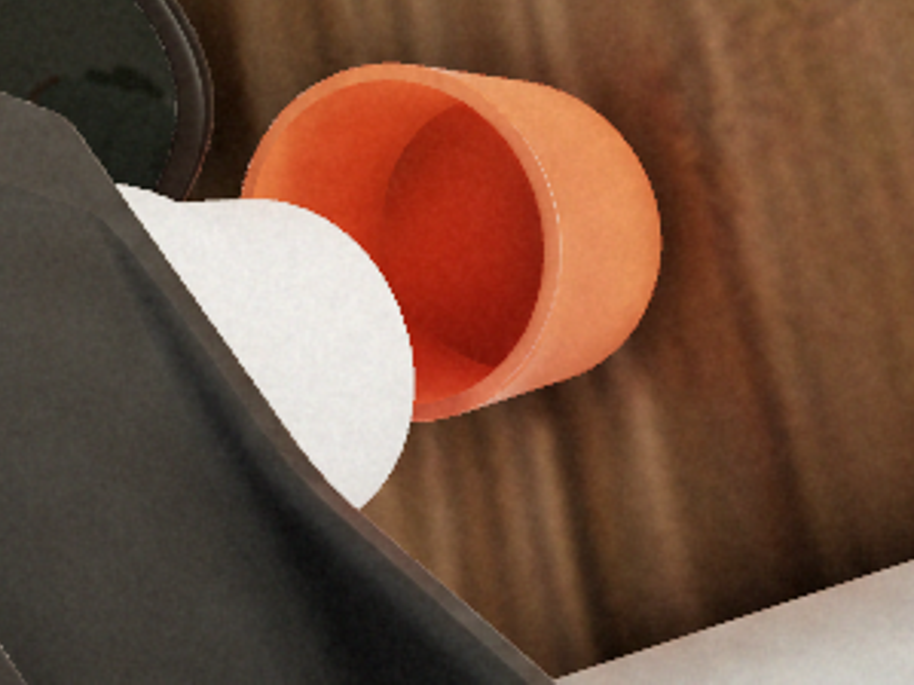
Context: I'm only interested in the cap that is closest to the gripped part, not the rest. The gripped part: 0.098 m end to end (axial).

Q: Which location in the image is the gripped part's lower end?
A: (261, 363)

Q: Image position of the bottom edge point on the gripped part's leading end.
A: (289, 534)

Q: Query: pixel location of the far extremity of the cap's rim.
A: (250, 261)

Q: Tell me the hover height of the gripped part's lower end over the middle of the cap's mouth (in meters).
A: 0.0092 m

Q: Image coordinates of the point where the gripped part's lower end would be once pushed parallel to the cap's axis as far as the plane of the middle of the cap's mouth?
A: (322, 352)

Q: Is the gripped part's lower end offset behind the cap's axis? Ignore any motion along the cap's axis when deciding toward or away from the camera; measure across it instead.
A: Yes

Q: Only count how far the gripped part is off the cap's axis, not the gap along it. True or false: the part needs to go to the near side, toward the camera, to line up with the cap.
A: True
